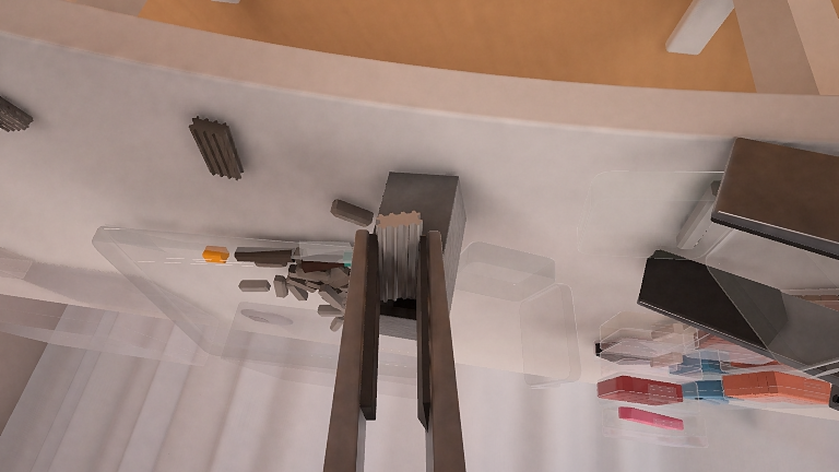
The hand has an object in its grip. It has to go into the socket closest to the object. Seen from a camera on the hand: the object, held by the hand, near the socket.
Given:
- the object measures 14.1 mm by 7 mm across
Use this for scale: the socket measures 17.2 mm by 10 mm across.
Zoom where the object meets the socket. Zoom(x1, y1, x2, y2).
zoom(350, 190, 500, 340)
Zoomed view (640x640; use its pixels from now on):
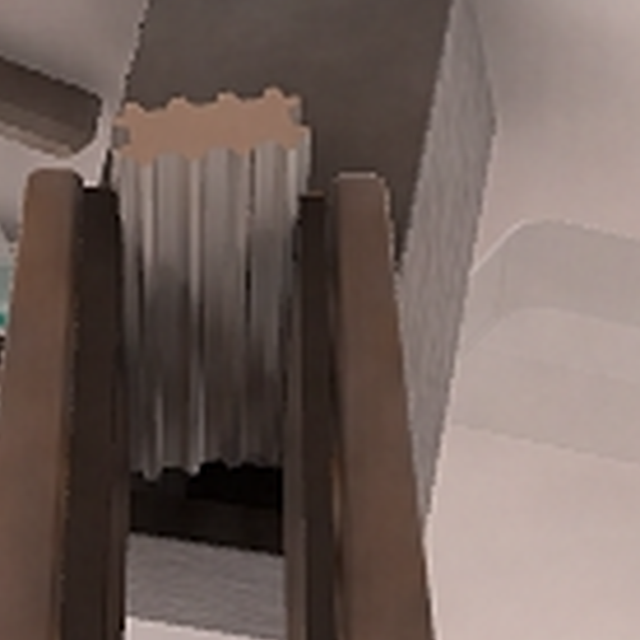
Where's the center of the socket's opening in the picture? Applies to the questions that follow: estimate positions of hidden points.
(216, 445)
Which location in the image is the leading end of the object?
(206, 439)
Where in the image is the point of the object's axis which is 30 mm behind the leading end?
(209, 186)
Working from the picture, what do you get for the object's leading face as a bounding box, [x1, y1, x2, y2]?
[119, 397, 293, 482]
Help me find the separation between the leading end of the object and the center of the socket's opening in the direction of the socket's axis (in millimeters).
3.3 mm
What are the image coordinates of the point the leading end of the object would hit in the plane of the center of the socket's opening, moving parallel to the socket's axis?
(214, 451)
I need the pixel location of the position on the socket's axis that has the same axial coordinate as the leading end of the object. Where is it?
(208, 433)
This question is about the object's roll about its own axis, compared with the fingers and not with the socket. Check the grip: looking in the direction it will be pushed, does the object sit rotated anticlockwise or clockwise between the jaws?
It sits rotated anticlockwise between the jaws.
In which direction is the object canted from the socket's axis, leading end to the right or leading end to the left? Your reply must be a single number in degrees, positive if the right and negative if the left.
-12
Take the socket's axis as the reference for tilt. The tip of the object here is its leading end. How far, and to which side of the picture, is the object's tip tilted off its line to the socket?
12° to the left
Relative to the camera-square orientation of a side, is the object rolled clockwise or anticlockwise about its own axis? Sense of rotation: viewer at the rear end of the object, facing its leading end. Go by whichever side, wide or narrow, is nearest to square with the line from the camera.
anticlockwise
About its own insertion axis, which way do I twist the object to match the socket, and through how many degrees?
Clockwise, through 25 degrees.
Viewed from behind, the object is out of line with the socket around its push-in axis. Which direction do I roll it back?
Clockwise
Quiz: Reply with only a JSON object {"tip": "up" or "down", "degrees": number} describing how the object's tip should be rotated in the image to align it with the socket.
{"tip": "up", "degrees": 20}
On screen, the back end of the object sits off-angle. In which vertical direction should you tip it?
Down
